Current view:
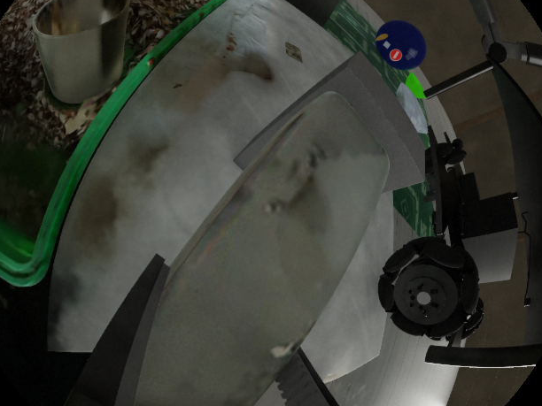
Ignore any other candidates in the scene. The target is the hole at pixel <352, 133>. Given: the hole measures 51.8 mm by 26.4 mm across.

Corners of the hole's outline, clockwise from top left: (315, 113), (342, 94), (387, 154), (358, 166)
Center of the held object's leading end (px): (348, 132)
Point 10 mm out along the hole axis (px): (348, 141)
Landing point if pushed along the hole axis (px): (361, 102)
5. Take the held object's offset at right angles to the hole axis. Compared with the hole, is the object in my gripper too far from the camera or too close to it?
It's too close to the camera.
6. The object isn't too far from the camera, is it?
No, it isn't.
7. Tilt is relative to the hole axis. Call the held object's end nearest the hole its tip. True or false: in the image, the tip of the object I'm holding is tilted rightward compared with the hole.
True
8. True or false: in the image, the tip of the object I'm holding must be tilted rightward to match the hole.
False
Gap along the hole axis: 36.3 mm
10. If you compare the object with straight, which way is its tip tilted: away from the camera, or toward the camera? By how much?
Toward the camera, 9 degrees
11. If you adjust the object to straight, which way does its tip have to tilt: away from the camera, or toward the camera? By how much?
Away from the camera, 9 degrees
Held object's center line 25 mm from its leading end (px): (329, 167)
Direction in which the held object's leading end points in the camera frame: [0.55, -0.76, 0.36]
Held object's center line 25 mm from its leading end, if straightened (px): (334, 163)
